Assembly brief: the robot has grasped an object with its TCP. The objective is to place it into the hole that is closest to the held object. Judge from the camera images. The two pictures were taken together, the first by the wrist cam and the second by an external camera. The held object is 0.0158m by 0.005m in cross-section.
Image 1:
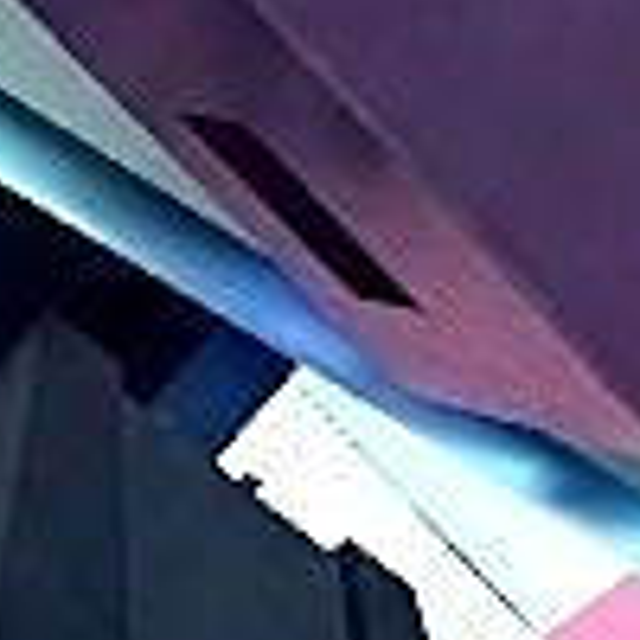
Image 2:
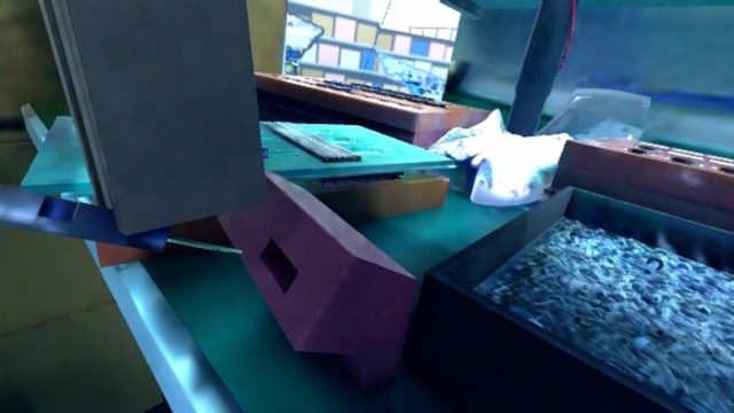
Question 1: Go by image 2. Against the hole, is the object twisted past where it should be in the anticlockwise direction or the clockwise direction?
anticlockwise
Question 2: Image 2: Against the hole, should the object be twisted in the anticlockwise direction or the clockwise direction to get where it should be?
clockwise
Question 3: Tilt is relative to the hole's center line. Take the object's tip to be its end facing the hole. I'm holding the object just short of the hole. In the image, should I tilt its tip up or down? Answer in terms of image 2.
Down
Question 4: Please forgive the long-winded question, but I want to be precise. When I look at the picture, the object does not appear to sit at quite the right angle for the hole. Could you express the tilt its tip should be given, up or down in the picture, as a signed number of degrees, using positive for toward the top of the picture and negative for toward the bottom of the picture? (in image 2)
-4.3°
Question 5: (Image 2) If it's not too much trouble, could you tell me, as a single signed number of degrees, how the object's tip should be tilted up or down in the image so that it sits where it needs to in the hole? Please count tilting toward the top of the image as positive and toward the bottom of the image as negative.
-4.3°
